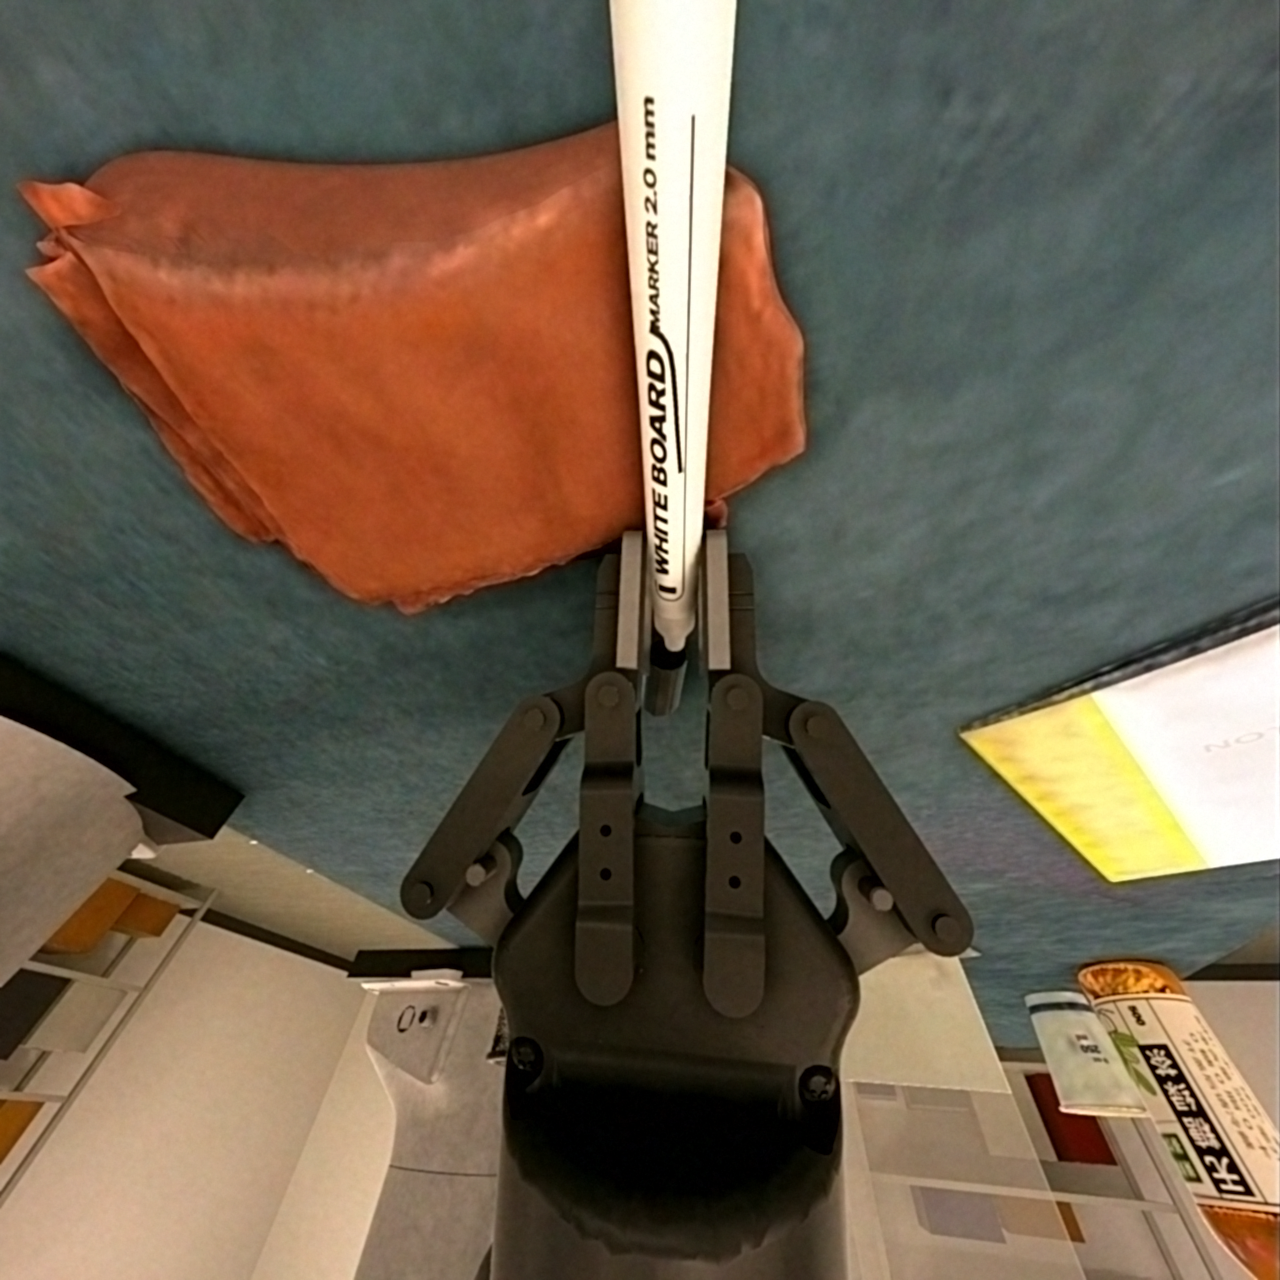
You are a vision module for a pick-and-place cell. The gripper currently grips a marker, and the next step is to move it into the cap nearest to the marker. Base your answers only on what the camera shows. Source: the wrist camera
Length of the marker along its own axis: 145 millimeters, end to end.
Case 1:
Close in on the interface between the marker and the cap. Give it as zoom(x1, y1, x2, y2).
zoom(620, 570, 740, 690)
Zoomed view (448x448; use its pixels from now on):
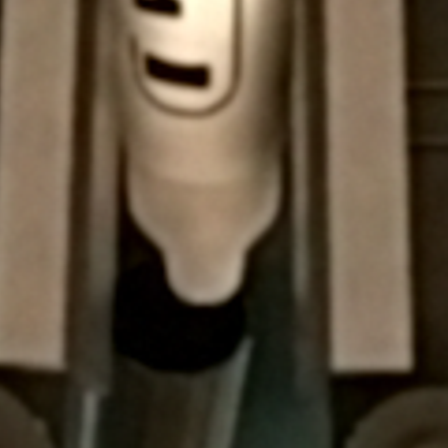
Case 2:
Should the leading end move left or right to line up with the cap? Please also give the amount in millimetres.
Left, 2.9 mm
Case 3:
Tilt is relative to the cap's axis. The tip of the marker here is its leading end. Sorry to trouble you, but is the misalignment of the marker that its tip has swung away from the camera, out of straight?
Yes
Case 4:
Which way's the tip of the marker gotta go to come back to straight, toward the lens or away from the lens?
Toward
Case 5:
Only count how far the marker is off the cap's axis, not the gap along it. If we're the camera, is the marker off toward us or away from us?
toward us
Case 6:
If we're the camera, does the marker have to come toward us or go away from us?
away from us
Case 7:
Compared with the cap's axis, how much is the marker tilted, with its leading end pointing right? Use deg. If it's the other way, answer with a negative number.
6.2
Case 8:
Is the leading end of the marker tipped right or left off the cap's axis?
Right
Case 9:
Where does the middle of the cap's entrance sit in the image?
(173, 314)
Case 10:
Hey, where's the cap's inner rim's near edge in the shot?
(164, 367)
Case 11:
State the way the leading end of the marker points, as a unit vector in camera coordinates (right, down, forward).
[0.06, 0.64, 0.77]
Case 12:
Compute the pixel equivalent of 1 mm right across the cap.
10.4
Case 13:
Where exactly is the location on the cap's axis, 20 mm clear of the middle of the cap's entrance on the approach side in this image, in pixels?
(195, 172)
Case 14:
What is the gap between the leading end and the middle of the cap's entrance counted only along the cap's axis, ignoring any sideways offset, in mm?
3.5 mm
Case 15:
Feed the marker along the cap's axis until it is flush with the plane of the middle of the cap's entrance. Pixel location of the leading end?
(200, 338)
